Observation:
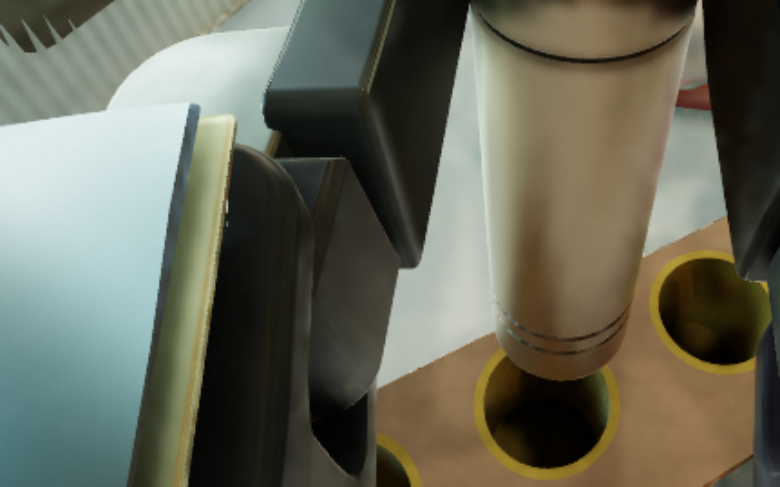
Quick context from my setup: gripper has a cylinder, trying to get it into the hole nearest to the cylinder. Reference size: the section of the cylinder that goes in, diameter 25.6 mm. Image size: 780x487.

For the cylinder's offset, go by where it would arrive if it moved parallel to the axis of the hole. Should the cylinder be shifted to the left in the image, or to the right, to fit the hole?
It should be shifted to the left.
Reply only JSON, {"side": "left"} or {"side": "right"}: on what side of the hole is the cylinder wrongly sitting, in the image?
{"side": "right"}
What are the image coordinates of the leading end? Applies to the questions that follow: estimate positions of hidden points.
[560, 317]
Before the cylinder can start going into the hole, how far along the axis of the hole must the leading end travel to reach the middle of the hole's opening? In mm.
21.7 mm
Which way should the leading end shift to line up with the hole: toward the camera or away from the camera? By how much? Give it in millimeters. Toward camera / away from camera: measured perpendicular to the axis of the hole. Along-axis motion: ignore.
toward, 8.4 mm
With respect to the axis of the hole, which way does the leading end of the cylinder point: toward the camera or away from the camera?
toward
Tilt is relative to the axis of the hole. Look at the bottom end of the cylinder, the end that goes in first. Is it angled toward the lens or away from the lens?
toward
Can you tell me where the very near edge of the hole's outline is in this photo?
[542, 468]
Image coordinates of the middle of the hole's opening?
[547, 400]
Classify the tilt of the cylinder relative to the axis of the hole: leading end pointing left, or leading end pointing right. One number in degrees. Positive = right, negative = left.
0
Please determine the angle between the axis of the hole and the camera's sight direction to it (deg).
19°
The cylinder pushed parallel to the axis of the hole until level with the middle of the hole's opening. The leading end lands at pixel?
[557, 362]
